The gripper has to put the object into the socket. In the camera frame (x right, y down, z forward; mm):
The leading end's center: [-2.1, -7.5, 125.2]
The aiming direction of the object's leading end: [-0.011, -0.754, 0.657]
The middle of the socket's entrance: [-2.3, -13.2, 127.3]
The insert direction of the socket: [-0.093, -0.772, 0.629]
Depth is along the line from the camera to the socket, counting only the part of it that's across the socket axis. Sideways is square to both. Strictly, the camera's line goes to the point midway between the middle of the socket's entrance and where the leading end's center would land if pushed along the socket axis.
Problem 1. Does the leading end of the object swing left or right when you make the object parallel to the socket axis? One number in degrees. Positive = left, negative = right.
5
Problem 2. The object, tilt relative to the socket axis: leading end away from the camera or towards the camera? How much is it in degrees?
2° away
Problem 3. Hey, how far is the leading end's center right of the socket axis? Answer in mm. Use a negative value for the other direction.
-0.5
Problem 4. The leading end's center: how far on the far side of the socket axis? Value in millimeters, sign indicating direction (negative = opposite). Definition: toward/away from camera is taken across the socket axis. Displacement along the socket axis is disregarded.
2.0
